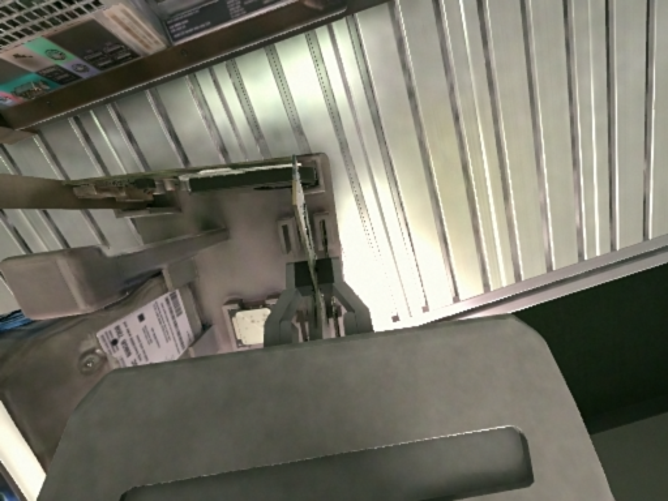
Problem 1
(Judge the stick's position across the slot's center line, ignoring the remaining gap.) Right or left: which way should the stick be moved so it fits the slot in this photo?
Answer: left

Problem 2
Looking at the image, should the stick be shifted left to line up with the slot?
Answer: Yes

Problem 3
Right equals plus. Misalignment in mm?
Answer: 8.8 mm

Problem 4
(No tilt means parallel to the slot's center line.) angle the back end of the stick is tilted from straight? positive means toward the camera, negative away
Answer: +7.4°

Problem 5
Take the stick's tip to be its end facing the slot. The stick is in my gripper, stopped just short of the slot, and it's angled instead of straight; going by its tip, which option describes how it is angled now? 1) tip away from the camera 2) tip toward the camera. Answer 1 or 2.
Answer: 1
